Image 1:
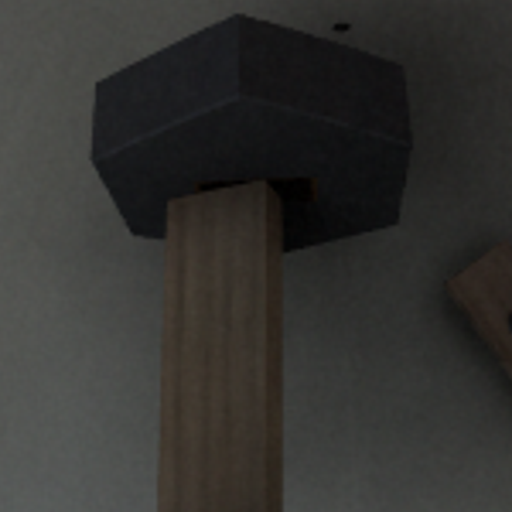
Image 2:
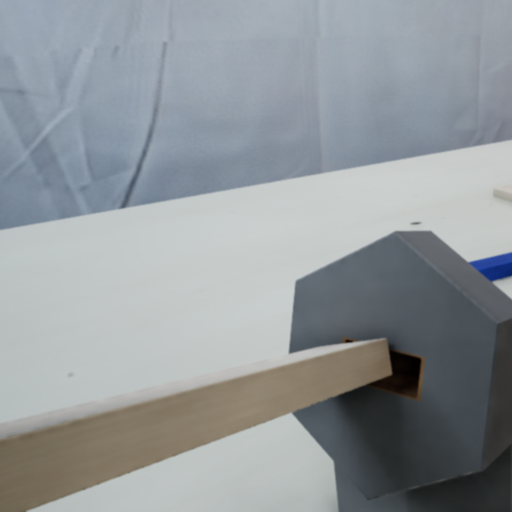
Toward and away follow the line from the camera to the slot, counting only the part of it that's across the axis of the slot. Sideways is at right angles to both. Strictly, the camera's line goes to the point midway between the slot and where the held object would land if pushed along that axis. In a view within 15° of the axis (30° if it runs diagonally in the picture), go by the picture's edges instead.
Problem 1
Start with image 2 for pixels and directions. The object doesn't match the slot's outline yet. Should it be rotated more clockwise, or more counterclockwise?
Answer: It should be rotated more clockwise.

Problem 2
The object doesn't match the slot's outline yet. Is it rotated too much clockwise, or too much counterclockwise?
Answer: It's rotated too much counterclockwise.

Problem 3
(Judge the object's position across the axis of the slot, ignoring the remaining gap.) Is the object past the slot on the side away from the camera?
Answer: Yes

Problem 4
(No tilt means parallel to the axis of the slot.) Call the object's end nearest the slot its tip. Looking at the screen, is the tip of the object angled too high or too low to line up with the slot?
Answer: Too low

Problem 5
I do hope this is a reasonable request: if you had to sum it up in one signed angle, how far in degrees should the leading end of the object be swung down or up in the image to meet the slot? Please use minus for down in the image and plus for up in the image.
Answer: +2°

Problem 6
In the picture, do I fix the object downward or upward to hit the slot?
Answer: Fix it downward in the picture.

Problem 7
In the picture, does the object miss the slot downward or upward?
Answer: It misses upward in the picture.
